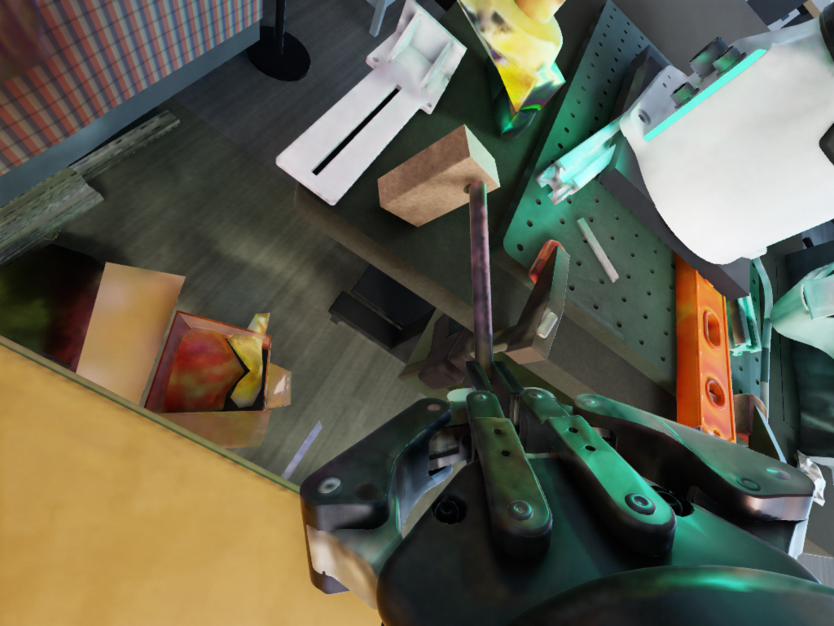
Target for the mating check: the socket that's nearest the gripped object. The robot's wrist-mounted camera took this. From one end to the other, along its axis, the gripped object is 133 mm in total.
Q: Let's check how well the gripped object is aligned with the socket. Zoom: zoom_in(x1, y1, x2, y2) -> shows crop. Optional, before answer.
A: zoom_in(430, 150, 530, 250)
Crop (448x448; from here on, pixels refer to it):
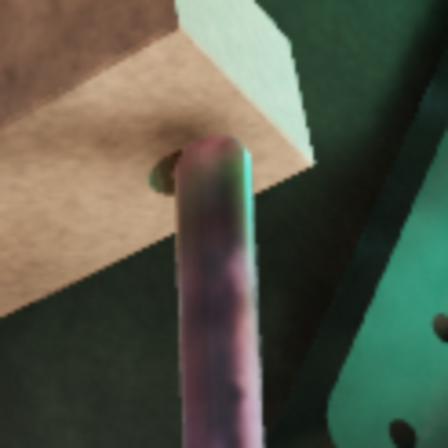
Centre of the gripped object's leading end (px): [212, 148]
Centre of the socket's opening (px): [189, 171]
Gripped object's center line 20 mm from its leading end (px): [218, 306]
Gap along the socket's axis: 3.3 mm
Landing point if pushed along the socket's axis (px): [208, 125]
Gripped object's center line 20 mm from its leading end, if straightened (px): [240, 296]
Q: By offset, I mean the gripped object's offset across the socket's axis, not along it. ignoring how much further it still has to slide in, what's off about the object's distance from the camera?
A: it's too close
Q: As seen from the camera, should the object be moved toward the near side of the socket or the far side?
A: far
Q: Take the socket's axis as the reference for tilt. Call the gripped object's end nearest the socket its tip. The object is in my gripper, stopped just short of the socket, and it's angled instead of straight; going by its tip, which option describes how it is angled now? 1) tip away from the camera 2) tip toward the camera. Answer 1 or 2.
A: 2
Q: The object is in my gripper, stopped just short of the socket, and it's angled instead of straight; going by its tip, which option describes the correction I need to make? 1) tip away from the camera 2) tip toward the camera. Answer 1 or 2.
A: 1
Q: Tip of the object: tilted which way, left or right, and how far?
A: 8° to the right
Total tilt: 9 degrees
